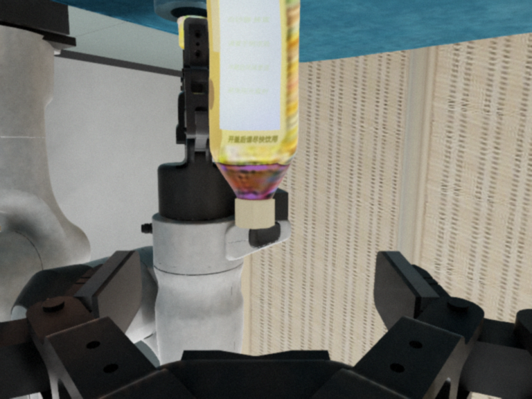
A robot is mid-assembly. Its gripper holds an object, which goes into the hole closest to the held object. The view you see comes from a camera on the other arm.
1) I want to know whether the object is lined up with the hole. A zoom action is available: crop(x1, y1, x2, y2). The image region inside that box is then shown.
crop(150, 0, 250, 100)
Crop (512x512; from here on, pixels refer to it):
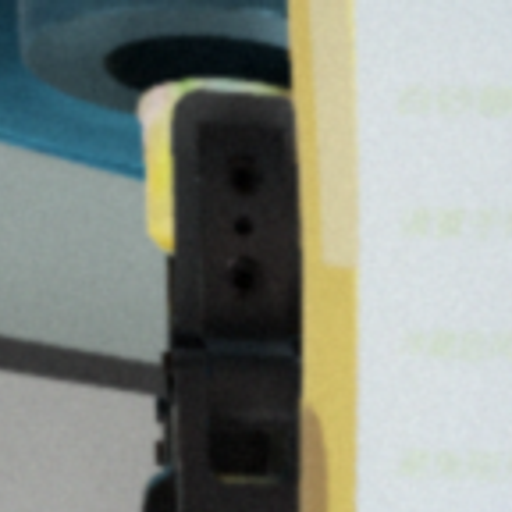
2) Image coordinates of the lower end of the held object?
(236, 108)
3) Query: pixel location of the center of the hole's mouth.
(218, 72)
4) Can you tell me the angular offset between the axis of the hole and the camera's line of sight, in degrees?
74
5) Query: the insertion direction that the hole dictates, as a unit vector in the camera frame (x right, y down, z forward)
[0.00, -0.99, -0.14]
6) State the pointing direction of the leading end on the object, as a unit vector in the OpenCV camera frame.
[-0.01, -0.99, -0.14]
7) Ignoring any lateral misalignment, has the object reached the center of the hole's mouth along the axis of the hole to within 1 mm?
No
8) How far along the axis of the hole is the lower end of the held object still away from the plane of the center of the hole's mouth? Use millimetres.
4 mm
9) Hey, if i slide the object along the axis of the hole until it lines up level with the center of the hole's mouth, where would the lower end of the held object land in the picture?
(236, 86)
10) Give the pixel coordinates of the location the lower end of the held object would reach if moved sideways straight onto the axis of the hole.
(218, 95)
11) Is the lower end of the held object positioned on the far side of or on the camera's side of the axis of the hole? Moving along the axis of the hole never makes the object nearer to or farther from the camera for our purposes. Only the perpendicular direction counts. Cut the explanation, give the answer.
Far side
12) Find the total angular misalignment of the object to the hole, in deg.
1
